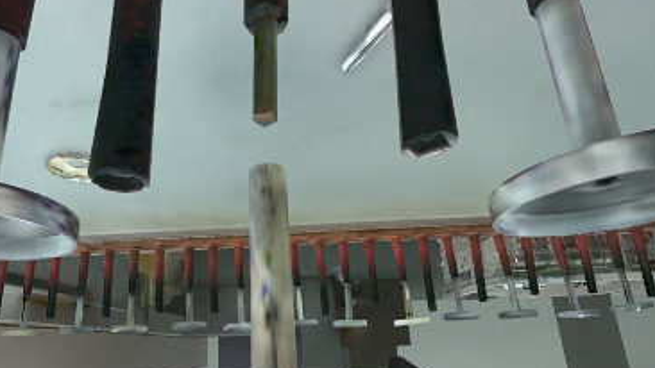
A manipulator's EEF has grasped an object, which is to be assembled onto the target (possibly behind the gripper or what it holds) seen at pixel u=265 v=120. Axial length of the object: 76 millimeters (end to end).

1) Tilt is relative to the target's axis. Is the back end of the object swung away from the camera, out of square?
No

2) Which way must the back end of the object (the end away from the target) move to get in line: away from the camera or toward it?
Away from the camera

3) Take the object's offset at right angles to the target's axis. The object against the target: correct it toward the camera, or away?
toward the camera
